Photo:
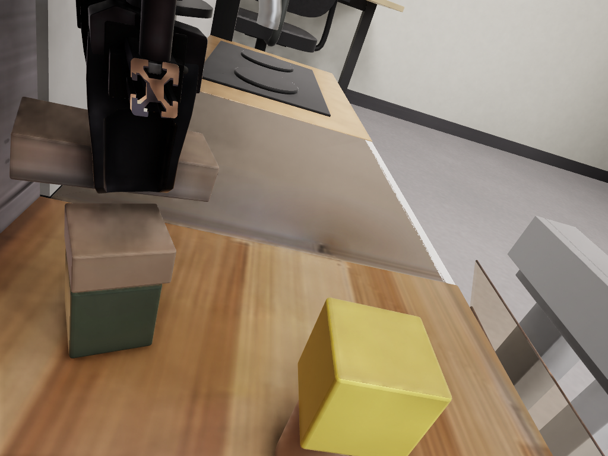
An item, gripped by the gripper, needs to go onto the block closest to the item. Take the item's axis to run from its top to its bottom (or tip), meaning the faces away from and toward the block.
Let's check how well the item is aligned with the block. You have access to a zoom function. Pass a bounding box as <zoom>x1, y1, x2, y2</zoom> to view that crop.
<zoom>0, 80, 310, 390</zoom>
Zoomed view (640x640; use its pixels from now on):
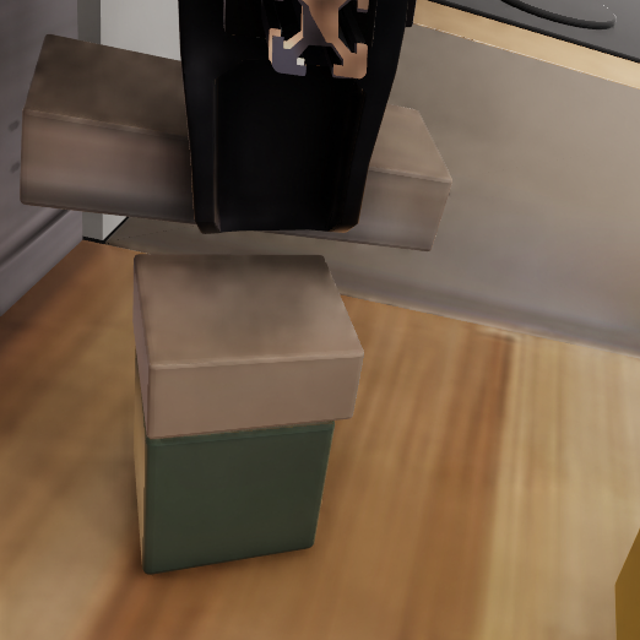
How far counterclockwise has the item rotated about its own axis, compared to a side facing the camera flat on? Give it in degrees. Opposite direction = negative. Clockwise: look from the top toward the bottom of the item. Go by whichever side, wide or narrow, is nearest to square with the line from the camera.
+7.5
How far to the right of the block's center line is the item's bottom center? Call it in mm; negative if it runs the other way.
-2.1
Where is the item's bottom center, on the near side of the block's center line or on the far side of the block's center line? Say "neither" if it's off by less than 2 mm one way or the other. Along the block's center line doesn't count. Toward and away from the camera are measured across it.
Far side
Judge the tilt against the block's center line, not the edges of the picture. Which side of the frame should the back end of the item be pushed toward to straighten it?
Left
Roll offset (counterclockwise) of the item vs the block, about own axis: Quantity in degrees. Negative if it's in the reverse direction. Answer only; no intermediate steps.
-5.0
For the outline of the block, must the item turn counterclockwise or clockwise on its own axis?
Counterclockwise
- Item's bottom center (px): (244, 188)
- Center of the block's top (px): (248, 301)
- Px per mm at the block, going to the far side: 3.6
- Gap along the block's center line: 9.1 mm
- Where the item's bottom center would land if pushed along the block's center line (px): (240, 234)
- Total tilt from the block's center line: 4.1°
